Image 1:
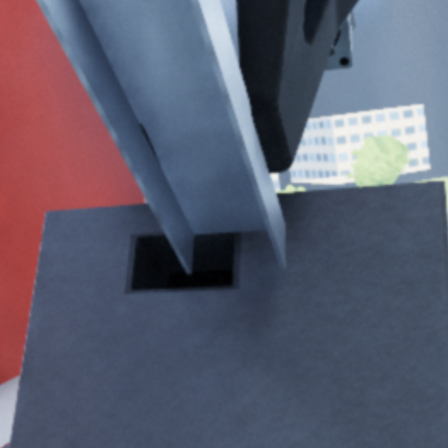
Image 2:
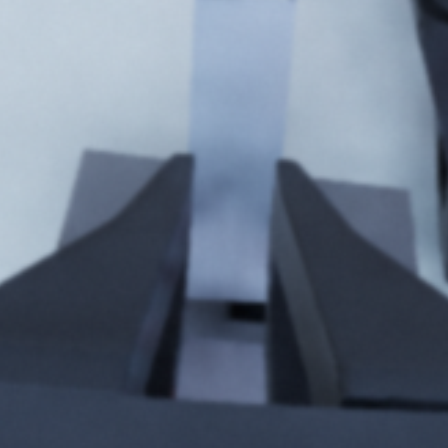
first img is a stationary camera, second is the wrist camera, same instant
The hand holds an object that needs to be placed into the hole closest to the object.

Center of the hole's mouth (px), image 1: (182, 260)
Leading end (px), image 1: (236, 249)
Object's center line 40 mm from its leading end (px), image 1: (151, 44)
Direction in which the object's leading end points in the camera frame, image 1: [0.22, 0.49, 0.84]
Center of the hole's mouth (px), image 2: (278, 308)
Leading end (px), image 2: (226, 285)
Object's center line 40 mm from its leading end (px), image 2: (241, 58)
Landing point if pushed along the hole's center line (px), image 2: (223, 300)
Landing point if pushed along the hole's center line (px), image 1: (241, 257)
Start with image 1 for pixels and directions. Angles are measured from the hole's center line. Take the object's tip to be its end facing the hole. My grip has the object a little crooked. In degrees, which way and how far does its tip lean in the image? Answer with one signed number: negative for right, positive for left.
4°
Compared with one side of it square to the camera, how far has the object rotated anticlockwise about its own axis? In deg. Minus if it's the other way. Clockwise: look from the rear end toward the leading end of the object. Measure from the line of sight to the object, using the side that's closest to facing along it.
-22
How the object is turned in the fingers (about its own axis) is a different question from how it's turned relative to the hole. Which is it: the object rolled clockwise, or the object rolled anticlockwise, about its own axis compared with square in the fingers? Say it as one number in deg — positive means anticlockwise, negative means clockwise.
0
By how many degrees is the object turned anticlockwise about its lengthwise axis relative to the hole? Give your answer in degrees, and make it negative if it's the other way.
+2
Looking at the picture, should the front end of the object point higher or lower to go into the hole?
higher
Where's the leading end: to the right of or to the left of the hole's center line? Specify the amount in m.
Right, 0.0083 m
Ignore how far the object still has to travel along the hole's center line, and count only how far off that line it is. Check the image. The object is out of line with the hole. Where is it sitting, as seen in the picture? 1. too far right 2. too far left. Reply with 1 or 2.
1
